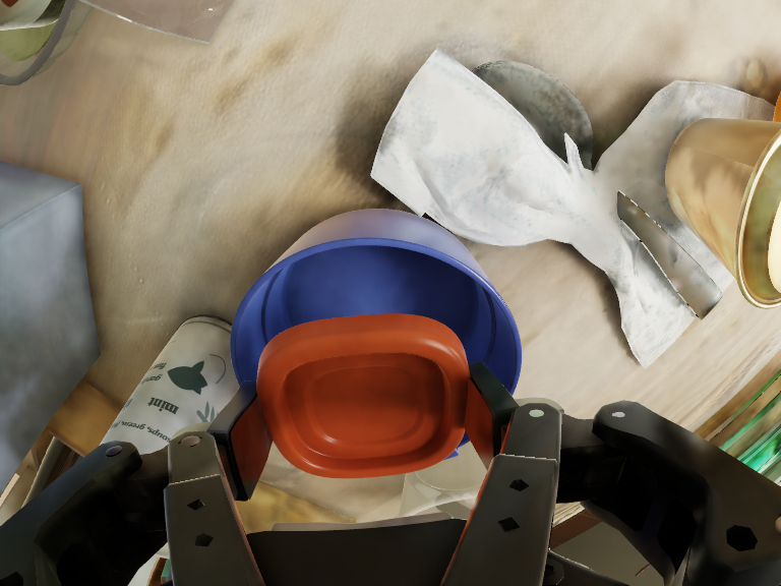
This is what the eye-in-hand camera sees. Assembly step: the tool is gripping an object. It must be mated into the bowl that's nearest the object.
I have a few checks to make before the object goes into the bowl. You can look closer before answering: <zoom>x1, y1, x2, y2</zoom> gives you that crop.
<zoom>70, 80, 550, 560</zoom>
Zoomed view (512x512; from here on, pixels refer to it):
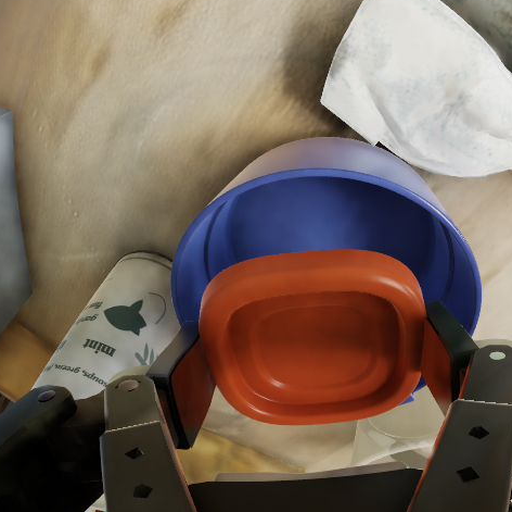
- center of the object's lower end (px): [315, 342]
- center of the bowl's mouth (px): [323, 319]
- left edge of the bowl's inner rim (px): [176, 301]
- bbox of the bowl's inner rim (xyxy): [175, 178, 475, 408]
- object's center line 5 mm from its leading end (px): [315, 354]
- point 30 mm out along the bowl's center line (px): [317, 391]
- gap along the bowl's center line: 11.3 mm
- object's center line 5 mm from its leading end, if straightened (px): [314, 354]
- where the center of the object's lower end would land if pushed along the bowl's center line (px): [317, 318]
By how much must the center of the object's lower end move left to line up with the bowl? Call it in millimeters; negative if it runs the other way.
-1.9
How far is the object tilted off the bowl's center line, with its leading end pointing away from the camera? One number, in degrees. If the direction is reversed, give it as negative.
1
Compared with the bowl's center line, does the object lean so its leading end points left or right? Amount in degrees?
6 degrees left
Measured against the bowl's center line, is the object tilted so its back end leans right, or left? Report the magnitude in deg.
6 degrees right
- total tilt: 6 degrees
